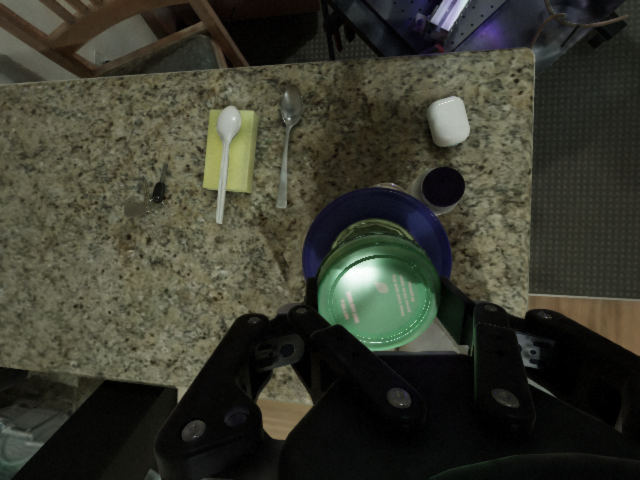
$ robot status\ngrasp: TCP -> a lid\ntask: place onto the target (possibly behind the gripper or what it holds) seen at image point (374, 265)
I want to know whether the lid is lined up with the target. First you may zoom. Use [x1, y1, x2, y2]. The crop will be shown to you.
[270, 150, 510, 390]
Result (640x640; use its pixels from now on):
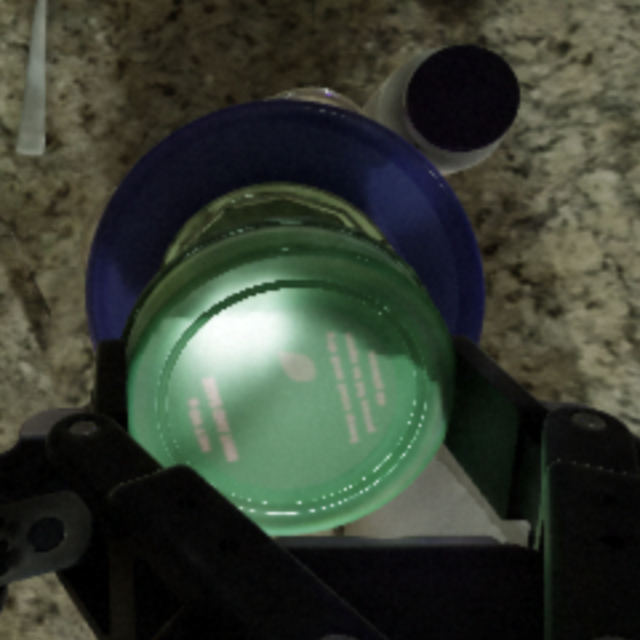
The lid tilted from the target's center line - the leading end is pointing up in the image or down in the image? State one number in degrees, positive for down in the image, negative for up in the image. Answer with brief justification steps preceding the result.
Leading end at (278, 368)
10 mm back along its center line: (286, 392)
If it were straight, that would be at (280, 377)
The difference has a component of 15.6 px down in the image
At about 4.71 px/mm, that's 15.6 / 4.71 = 3.3 mm
Its tail end leans asin(3.3 / 10) = 19° that way, so its leading end points up in the image
So: -19
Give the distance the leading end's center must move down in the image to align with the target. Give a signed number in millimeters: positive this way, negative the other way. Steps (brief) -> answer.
Leading end at (278, 368), target at (277, 308)
Gap along the axis ≈ 31.1 mm
Pushed straight on, it lands at (272, 347)
Its miss has a component of 39.3 px down in the image
Scale that way ≈ 3.73 px/mm
Offset = 39.3 / 3.73 = 10.5 mm
So: -10.5
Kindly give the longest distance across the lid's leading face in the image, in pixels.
325
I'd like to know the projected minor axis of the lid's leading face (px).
282
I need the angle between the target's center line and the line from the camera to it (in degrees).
6
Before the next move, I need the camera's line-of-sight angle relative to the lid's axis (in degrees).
32
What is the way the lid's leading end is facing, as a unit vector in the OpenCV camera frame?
[0.00, -0.33, 0.94]
